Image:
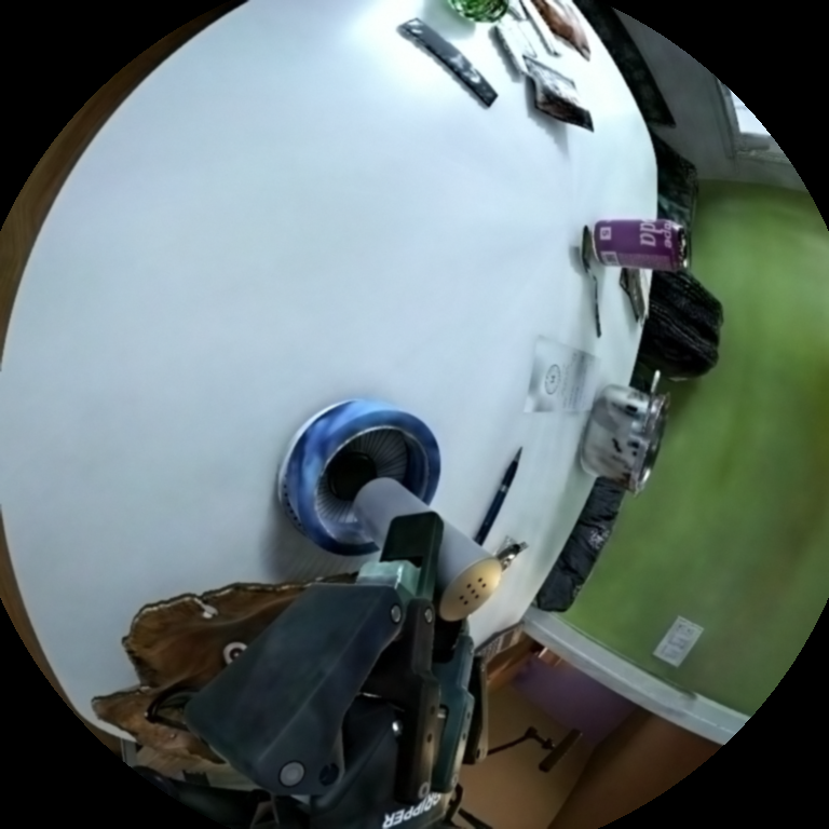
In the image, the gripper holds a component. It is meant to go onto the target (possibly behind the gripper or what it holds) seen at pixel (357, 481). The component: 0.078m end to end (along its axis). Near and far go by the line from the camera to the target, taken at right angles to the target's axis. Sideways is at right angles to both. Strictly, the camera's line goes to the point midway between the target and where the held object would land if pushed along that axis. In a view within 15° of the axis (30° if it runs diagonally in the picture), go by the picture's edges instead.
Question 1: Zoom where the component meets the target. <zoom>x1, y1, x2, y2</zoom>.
<zoom>290, 410, 510, 630</zoom>
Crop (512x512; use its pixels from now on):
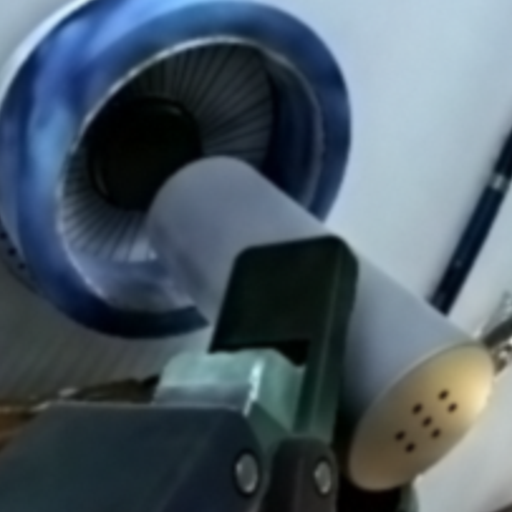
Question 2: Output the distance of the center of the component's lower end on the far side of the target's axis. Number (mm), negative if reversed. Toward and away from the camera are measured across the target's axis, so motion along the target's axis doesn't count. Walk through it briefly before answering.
Leading end at (208, 216), target at (156, 165)
Gap along the axis ≈ 22.7 mm
Pushed straight on, it lands at (164, 174)
Its miss has a component of 12.7 px farther from the camera
Scale that way ≈ 3.02 px/mm
Offset = 12.7 / 3.02 = 4.2 mm
Answer: 4.2
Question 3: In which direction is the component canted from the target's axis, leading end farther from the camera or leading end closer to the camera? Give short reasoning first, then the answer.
If it were straight, the component would be seen about 44° from end-on
It's seen about 39° from end-on
Its rear end leans 44 - 39 = 5° closer to the camera, so its leading end points farther from the camera
Answer: farther
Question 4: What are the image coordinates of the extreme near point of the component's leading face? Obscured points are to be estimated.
(169, 178)
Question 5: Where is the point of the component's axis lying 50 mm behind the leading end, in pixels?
(328, 333)
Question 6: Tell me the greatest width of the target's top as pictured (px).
114 px
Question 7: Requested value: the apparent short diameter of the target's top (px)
89 px
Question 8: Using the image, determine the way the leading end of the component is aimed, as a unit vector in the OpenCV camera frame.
[-0.53, -0.22, 0.82]
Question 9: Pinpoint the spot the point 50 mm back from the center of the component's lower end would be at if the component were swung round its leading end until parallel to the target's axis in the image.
(342, 337)
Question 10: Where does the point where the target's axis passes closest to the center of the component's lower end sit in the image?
(199, 207)
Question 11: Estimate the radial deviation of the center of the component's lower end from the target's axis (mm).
4.2 mm
